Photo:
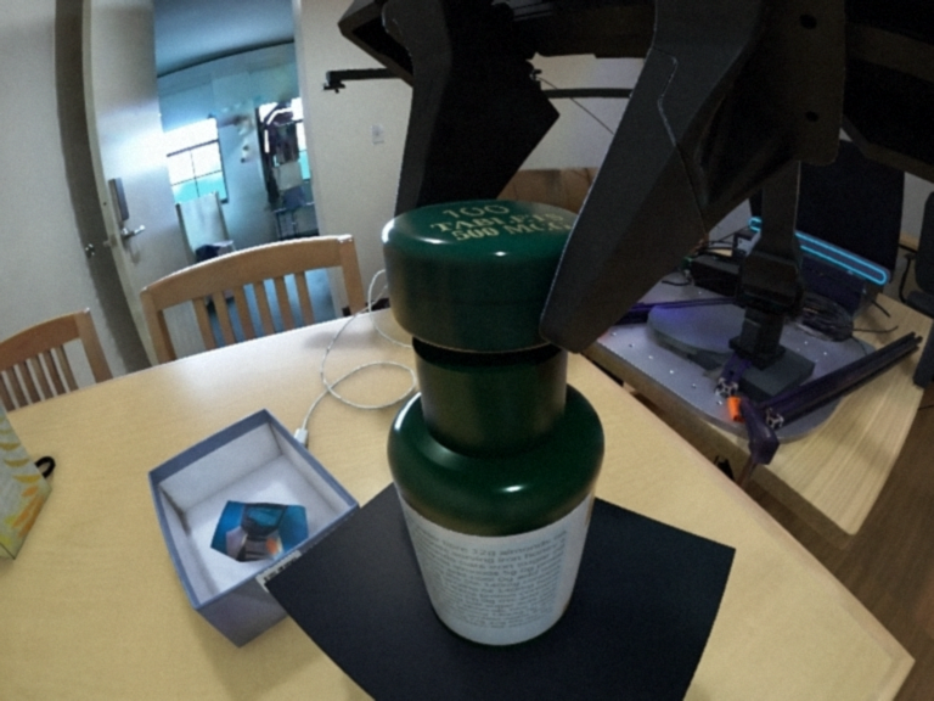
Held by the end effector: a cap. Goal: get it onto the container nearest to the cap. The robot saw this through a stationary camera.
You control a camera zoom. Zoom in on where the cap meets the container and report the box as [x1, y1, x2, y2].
[370, 120, 640, 390]
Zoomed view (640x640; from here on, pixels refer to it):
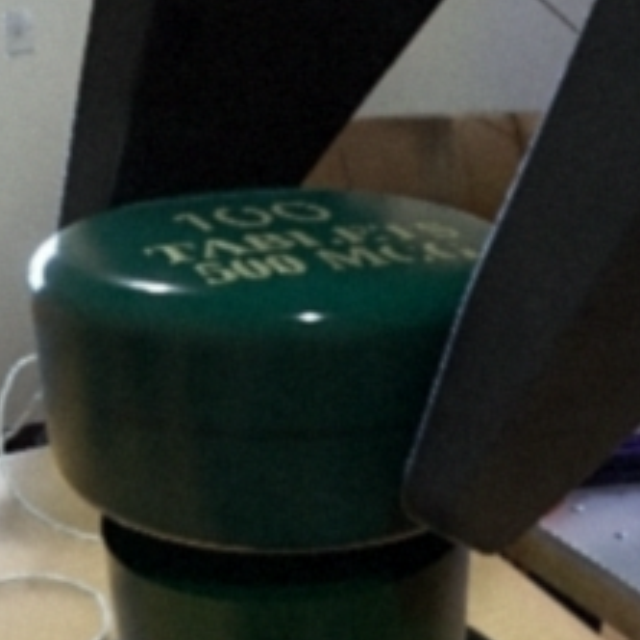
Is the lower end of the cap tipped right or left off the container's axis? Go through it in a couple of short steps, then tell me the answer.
Lower end at (282, 434)
10 mm back along its center line: (281, 323)
If it were straight, that would be at (275, 322)
The difference has a component of 6.1 px right
At about 12.23 px/mm, that's 6.1 / 12.23 = 0.5 mm
Its top leans asin(0.5 / 10) = 3° that way, so its lower end points left
Final answer: Left
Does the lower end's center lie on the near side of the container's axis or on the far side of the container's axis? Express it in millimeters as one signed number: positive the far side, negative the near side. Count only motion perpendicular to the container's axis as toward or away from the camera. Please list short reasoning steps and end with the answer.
Lower end at (282, 434), container at (285, 503)
Gap along the axis ≈ 4.2 mm
Pushed straight on, it lands at (284, 478)
Its miss has a component of 24.5 px to the far side
Scale that way ≈ 5.08 px/mm
Offset = 24.5 / 5.08 = 4.8 mm
Final answer: 4.8
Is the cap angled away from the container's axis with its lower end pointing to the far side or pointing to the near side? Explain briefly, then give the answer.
Lower end at (282, 434)
10 mm back along its center line: (281, 323)
If it were straight, that would be at (275, 322)
The difference has a component of 1.5 px to the near side
At about 3.31 px/mm, that's 1.5 / 3.31 = 0.5 mm
Its top leans asin(0.5 / 10) = 3° that way, so its lower end points to the far side
Final answer: Far side
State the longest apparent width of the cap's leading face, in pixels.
461 px
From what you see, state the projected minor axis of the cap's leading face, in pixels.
202 px
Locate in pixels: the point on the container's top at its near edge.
(290, 604)
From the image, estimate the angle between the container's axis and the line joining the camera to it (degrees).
64 degrees
